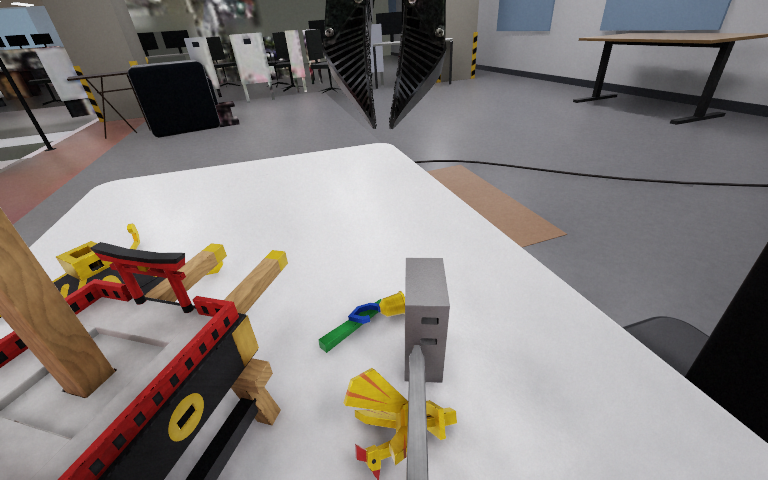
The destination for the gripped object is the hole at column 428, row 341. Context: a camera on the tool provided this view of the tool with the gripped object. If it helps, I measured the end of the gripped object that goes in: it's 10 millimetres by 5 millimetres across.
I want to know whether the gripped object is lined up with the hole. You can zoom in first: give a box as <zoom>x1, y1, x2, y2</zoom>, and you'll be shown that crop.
<zoom>360, 310, 460, 410</zoom>
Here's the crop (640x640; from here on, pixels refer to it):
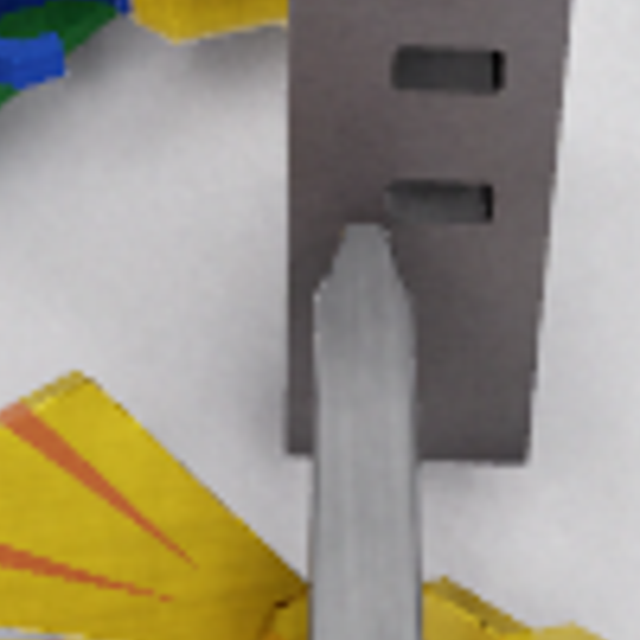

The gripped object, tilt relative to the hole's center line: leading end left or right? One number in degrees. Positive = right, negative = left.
1

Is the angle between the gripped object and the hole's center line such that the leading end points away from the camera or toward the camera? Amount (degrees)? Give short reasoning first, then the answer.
If it were straight, the gripped object would be seen about 49° from end-on
It's seen about 40° from end-on
Its back end leans 49 - 40 = 9° toward the camera, so its leading end points away from the camera
Final answer: away, 9 deg

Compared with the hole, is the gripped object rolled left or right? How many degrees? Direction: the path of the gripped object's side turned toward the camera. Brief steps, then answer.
Across its leading end, its midline runs from (341,237) to (386,238)
Matched to the hole, that would run from (341,236) to (386,238)
So it's rolled about 2° left
Final answer: left, 2 deg

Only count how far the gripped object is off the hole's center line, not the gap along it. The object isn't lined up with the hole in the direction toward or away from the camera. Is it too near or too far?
Too far
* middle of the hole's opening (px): (440,202)
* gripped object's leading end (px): (363,237)
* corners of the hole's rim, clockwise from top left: (388,180), (495,183), (492,224), (386,221)
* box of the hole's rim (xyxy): [386, 180, 495, 224]
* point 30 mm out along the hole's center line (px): (456,446)
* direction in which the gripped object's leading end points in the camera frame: [0.08, -0.38, 0.92]
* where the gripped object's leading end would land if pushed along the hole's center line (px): (363,229)
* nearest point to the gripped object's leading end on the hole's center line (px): (440,210)
